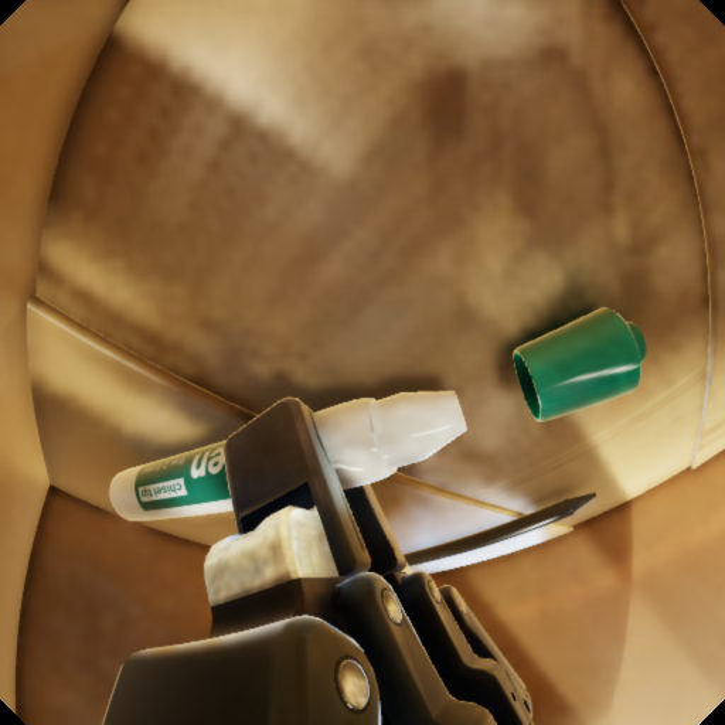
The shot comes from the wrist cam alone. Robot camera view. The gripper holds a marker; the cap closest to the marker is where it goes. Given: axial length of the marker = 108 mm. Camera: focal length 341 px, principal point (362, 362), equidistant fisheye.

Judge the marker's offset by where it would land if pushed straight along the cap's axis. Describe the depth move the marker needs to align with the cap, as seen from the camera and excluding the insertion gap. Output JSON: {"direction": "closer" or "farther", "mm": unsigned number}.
{"direction": "farther", "mm": 3.0}
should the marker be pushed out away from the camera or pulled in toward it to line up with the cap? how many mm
pushed out away from the camera, 3.0 mm
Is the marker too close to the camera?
Yes.
